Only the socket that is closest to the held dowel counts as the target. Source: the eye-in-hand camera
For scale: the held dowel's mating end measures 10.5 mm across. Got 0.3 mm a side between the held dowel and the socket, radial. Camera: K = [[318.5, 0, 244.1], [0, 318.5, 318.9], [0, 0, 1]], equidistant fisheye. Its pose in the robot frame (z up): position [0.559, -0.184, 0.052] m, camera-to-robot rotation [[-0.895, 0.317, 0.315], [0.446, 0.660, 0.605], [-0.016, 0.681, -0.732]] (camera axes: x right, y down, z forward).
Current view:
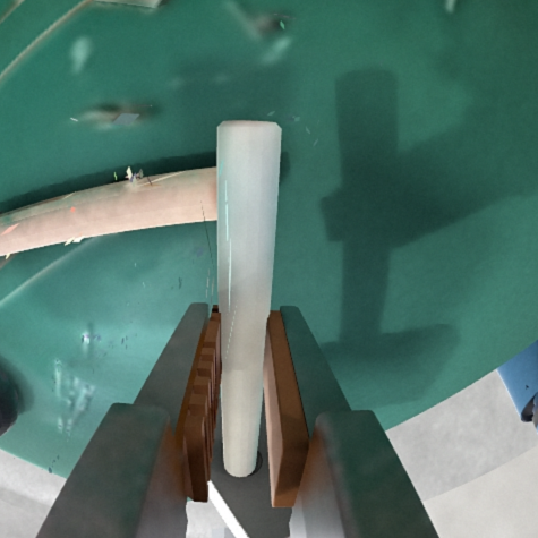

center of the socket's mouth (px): (244, 460)
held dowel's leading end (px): (239, 464)
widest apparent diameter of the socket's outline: 33 px
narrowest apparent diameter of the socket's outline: 29 px
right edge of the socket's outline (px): (261, 460)
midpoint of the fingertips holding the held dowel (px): (243, 337)
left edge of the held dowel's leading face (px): (224, 464)
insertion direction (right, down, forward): [-0.02, 0.73, 0.68]
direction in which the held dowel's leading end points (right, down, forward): [-0.03, 0.83, 0.55]
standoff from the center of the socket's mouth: 2 mm
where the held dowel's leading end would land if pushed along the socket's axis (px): (239, 466)
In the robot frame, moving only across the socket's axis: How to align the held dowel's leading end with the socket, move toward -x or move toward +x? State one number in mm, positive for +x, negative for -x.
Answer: -1
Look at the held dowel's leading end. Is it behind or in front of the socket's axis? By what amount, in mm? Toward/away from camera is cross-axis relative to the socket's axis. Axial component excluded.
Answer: in front, 2 mm
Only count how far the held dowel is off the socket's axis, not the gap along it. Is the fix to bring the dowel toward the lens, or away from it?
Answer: Away from the lens, 2 mm.
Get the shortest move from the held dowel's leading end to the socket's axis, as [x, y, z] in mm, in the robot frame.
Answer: [-1.5, 0.8, -2.4]
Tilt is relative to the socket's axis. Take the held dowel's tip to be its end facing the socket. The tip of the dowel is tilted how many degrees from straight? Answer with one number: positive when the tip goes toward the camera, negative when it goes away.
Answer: +9°
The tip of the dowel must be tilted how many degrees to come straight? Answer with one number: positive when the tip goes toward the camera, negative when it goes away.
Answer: -9°
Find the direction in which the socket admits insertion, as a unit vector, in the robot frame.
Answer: [0.47, 0.88, 0.00]
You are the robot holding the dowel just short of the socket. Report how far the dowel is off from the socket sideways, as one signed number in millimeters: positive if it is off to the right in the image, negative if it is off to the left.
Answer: -2 mm
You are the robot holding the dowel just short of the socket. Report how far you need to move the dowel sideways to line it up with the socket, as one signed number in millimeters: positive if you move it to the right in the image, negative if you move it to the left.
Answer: +2 mm
